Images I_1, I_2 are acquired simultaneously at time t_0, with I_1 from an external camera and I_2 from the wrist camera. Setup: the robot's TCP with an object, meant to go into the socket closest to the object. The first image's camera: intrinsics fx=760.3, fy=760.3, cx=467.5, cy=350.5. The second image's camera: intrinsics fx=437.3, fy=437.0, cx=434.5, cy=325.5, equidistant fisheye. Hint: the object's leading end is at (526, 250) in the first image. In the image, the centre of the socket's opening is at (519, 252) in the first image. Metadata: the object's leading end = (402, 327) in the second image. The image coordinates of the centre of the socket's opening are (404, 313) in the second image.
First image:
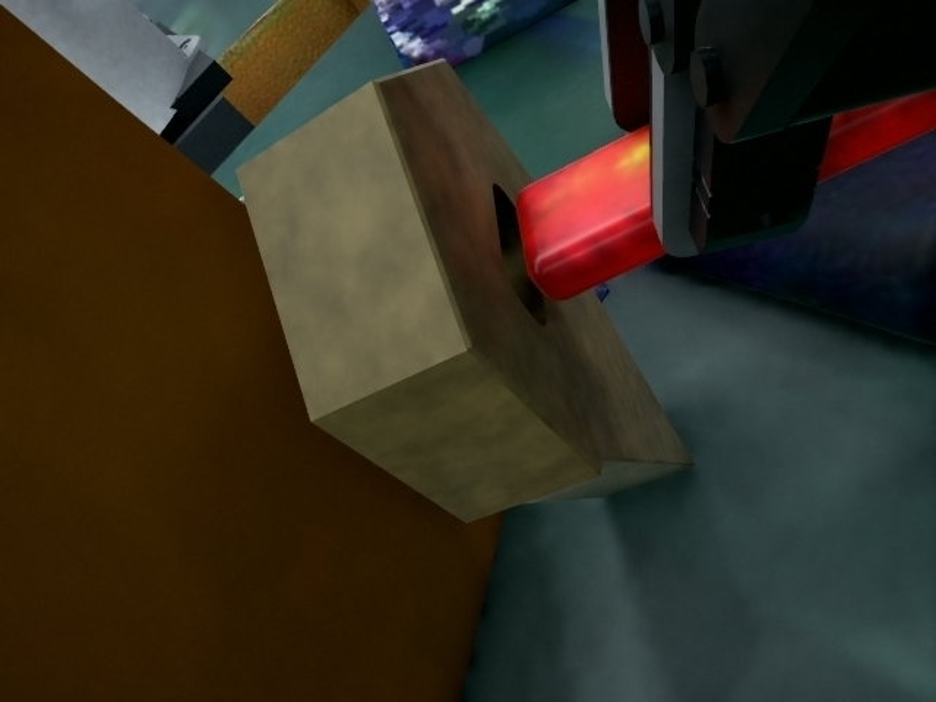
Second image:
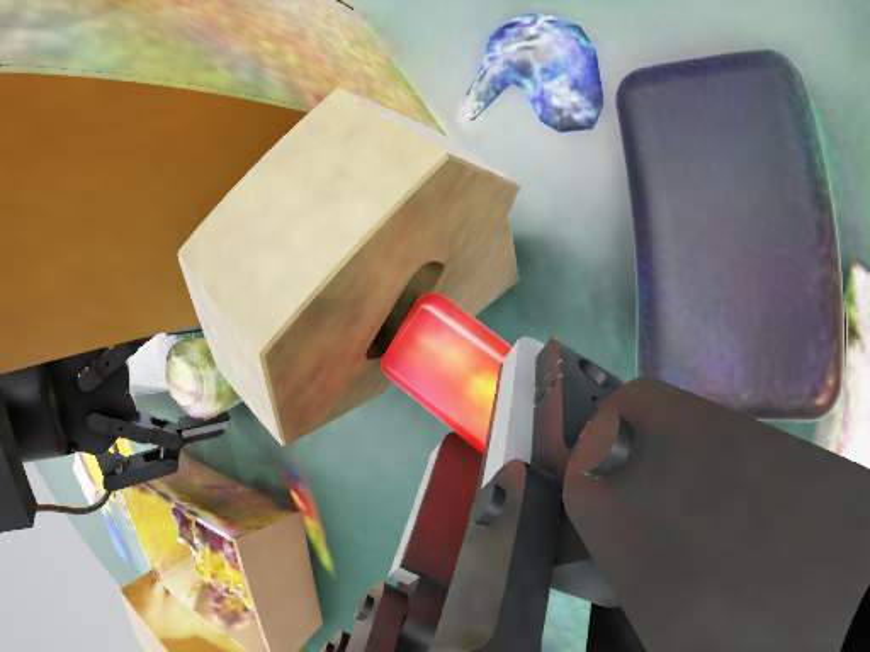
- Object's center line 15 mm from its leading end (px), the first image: (602, 212)
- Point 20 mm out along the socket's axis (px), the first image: (617, 203)
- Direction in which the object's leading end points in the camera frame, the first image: [-0.86, 0.39, 0.33]
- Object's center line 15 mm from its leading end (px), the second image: (453, 368)
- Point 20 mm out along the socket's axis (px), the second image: (469, 369)
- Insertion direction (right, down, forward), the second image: [-0.73, -0.63, 0.25]
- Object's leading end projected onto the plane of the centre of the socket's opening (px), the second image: (395, 321)
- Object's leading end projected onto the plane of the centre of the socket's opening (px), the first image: (515, 255)
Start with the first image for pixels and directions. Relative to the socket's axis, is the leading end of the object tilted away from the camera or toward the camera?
Toward
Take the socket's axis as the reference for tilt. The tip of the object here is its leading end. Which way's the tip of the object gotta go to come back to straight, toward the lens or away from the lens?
Away
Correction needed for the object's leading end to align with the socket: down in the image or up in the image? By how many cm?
0.0 cm
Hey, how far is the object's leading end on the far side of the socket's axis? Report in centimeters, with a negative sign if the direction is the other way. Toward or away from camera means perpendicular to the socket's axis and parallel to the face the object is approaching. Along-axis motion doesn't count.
-0.3
